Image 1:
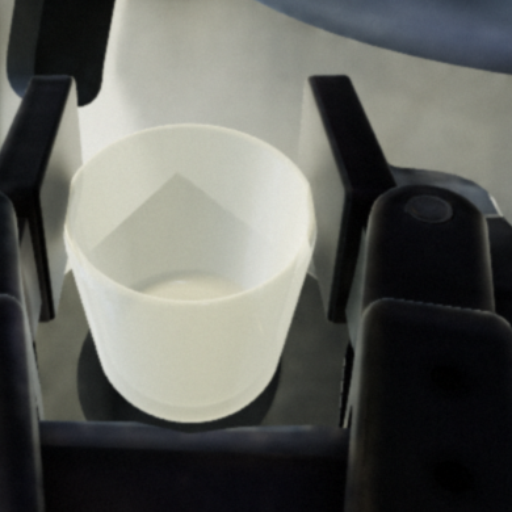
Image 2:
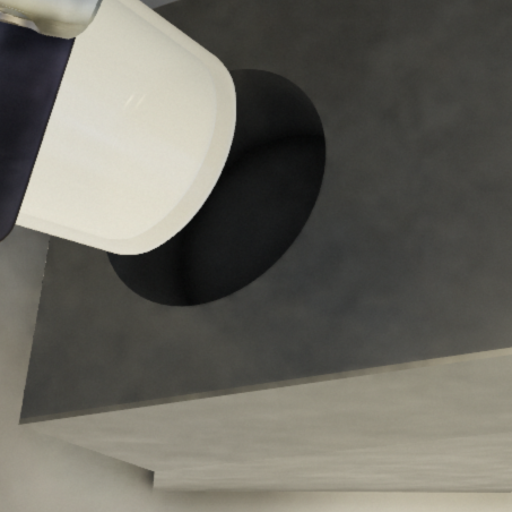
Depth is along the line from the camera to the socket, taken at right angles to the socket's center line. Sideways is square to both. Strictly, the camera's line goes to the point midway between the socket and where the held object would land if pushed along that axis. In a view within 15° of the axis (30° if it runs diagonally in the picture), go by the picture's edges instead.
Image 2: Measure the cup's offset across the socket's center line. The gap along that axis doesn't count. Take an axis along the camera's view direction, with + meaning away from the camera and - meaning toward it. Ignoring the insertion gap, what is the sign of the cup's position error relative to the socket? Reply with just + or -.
+
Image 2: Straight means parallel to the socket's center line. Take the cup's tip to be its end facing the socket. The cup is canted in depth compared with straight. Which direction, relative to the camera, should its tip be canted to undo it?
Away from the camera
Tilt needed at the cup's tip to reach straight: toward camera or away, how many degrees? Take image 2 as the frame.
Away, 14°
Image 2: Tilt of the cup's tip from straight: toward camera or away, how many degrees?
Toward, 14°
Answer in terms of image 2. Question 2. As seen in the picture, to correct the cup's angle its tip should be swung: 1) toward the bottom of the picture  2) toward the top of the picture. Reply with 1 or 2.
1
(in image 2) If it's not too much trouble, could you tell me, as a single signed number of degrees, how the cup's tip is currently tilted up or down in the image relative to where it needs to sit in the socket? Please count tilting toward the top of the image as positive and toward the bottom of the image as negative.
+11°
